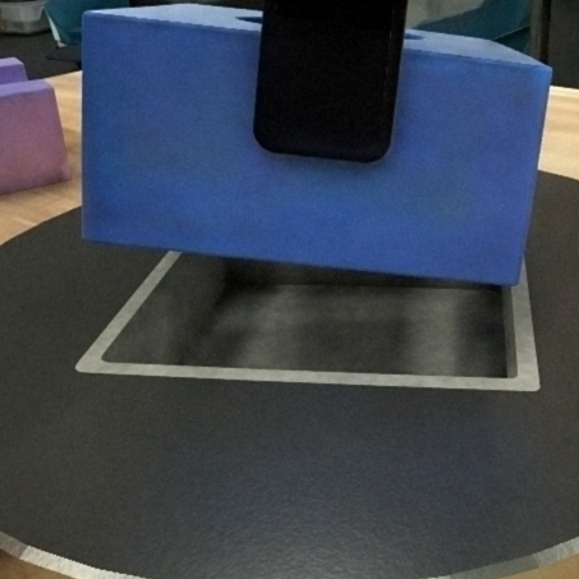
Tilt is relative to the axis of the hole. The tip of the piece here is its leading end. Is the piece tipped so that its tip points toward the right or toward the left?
Its tip points toward the left.

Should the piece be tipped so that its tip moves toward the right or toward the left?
Its tip should move toward the right.

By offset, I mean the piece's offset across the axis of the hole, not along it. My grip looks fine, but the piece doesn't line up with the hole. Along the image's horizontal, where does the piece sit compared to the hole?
To the left of it.

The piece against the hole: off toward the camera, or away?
away

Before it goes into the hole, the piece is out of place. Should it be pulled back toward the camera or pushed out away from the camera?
Pulled back

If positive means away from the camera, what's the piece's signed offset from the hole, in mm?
+1.9 mm

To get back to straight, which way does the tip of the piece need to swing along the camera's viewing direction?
Away from the camera
